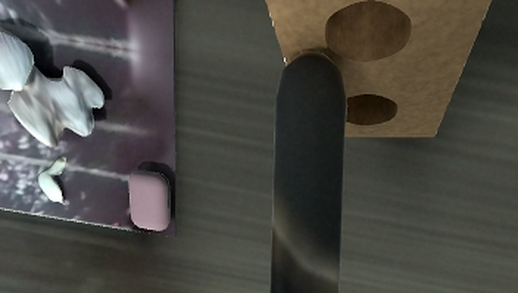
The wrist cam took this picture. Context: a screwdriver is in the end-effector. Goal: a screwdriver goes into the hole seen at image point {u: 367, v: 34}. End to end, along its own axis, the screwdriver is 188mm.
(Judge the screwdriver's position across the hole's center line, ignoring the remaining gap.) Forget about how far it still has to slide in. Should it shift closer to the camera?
Yes
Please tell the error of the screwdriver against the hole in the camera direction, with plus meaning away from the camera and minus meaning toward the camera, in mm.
+9 mm
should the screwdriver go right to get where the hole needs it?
yes
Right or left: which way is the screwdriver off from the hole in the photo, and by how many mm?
Left, 13 mm
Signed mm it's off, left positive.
13 mm
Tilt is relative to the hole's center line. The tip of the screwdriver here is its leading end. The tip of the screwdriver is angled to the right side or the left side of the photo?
It is angled to the left side.
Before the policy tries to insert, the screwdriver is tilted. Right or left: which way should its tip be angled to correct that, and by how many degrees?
Right, 1.8 degrees
